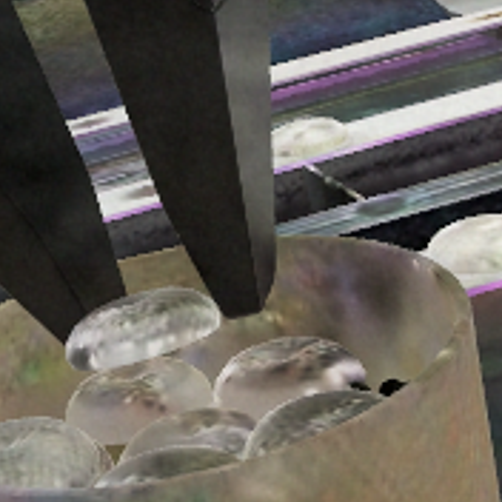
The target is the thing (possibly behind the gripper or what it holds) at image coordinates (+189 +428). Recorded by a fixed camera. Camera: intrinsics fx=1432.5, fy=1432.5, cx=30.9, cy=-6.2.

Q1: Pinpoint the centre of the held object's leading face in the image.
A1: [146, 343]
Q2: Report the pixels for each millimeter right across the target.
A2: 10.6
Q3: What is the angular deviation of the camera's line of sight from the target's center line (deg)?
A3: 65
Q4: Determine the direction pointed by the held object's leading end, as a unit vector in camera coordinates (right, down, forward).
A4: [0.29, 0.95, -0.07]
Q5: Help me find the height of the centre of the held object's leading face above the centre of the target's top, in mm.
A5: 6.9
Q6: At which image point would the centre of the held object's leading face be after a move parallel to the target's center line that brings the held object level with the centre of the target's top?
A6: [161, 408]
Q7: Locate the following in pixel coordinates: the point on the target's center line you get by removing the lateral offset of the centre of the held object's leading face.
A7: [173, 360]
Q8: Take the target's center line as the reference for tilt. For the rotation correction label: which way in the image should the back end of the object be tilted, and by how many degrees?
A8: Right, 4°
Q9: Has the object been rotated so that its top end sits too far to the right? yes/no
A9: no
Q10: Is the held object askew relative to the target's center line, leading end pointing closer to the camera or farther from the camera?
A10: Closer
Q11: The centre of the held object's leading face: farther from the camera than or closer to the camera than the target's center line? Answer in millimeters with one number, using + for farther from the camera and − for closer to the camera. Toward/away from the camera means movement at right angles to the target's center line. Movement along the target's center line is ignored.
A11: 5.7
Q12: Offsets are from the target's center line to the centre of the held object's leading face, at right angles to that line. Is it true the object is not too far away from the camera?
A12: No
